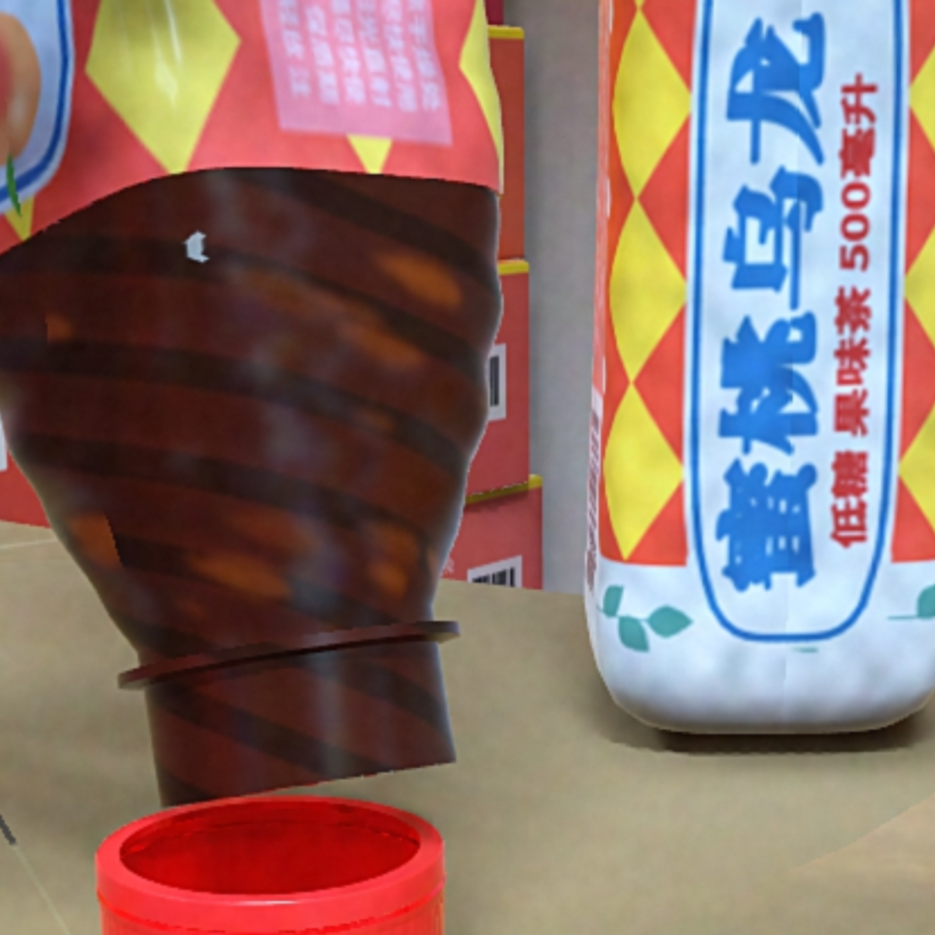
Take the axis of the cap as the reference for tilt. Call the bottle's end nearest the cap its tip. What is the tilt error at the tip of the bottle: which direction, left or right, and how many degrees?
Right, 7°
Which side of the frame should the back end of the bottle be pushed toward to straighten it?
Right
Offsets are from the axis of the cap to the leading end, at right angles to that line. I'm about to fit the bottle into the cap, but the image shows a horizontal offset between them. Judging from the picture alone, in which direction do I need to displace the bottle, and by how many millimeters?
Left, 4.7 mm.
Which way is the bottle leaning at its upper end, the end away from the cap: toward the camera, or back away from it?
Back away from it
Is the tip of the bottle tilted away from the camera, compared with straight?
No
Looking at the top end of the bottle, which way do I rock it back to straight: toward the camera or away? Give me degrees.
Toward the camera, 17°
